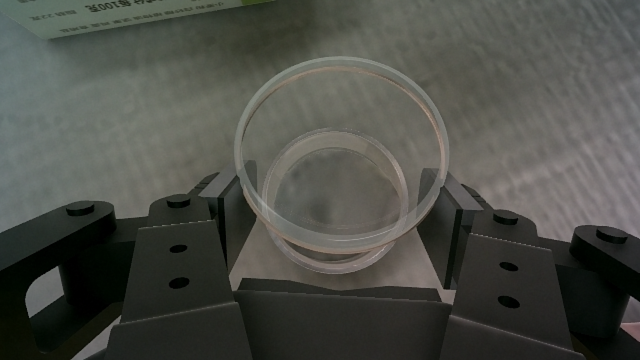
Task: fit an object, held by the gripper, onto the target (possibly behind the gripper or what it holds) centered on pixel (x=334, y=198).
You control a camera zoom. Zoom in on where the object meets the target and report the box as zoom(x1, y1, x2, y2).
zoom(150, 0, 510, 360)
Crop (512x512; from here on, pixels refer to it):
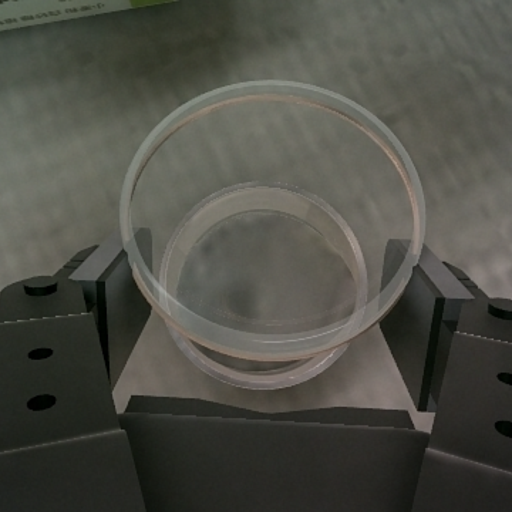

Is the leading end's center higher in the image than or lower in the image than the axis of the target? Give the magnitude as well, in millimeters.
Higher, 11 mm

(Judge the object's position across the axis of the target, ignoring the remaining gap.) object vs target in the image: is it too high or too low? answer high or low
high

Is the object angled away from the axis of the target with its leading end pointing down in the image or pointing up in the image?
Down

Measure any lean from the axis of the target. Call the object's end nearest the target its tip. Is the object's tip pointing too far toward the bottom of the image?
Yes

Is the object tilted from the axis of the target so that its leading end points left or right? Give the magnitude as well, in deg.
Left, 1°

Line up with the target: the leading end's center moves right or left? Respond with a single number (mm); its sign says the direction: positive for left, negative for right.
2

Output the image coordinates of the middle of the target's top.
[262, 282]

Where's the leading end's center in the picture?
[270, 215]

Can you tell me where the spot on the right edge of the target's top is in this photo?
[369, 281]

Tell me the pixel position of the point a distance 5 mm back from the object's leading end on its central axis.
[271, 203]

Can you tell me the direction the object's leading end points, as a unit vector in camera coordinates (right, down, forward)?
[0.02, 0.40, 0.92]

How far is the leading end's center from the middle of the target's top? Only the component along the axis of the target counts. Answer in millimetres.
Hard to tell from nearly end-on: about 25 to 42 mm. A look from the side would help.

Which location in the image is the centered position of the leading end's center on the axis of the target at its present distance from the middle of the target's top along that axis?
[263, 265]

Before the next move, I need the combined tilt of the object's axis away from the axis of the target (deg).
15°
